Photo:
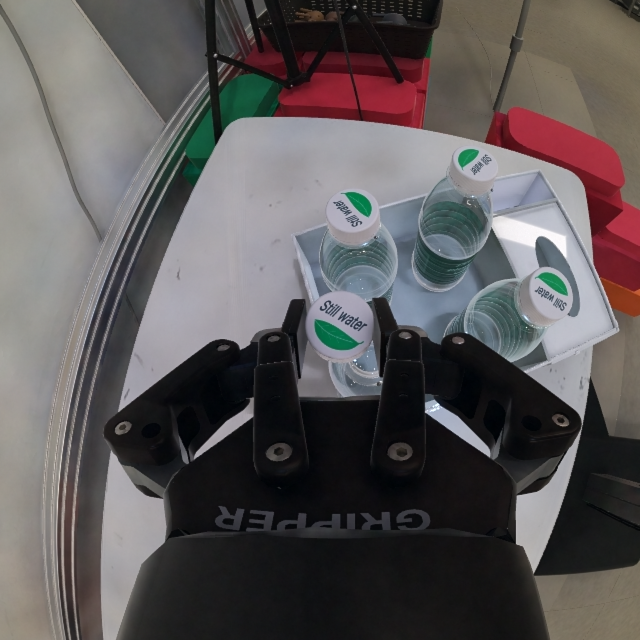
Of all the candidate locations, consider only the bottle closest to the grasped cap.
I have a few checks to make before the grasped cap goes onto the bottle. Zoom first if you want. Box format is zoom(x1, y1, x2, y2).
zoom(260, 280, 430, 450)
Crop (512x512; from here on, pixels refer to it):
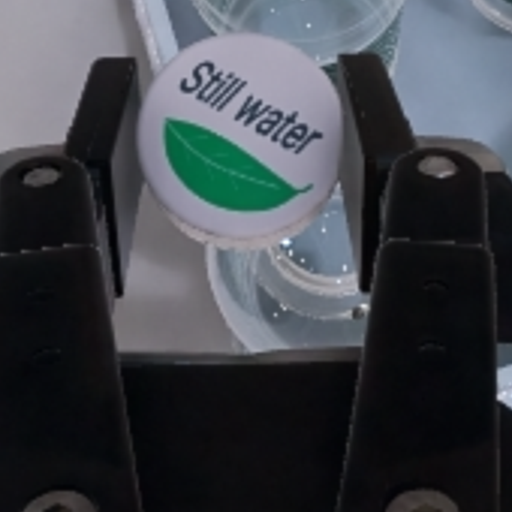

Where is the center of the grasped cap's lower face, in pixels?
(242, 150)

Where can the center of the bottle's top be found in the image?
(333, 211)

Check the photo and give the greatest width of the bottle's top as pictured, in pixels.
153 px

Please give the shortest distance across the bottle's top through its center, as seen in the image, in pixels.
150 px

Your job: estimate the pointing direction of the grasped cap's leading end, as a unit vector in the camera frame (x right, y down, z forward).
[0.07, 0.21, 0.98]

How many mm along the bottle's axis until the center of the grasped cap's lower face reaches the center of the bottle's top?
Can't tell exactly from nearly end-on: roughly 0 to 11 mm. A look from the side would help.

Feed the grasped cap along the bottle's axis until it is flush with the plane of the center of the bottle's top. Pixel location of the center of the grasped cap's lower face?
(245, 157)

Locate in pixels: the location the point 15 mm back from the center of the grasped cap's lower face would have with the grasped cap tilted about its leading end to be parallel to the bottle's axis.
(232, 130)

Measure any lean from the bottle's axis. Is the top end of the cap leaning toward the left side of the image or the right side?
Right side

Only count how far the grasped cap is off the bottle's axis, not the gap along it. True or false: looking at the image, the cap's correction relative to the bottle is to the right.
True

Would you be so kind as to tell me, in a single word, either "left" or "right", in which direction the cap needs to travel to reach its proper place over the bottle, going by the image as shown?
right

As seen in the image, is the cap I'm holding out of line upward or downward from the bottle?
upward

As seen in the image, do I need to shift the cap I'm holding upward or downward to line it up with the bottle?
downward
